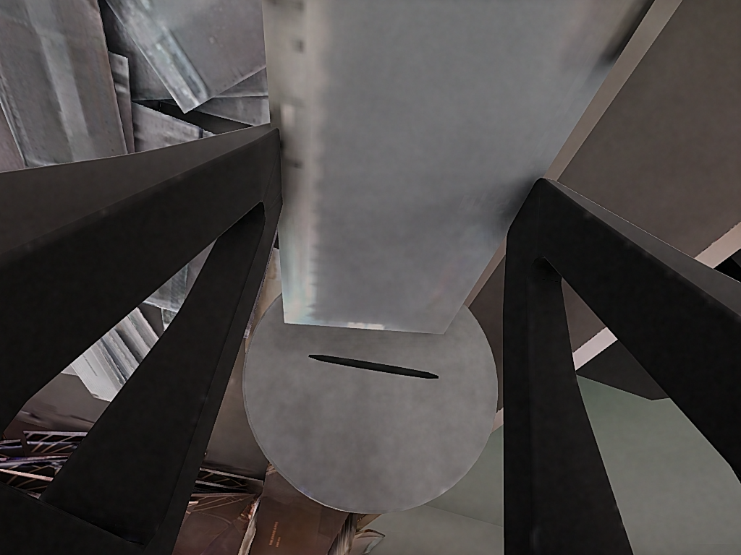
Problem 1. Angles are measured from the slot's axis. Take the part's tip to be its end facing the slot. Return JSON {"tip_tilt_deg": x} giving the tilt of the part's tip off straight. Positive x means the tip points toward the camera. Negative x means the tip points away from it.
{"tip_tilt_deg": 5}
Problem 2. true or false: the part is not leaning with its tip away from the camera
true
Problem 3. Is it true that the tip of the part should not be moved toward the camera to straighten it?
Yes
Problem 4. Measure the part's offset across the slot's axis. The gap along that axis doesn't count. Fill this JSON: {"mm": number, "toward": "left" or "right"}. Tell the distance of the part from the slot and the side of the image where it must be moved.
{"mm": 6.3, "toward": "right"}
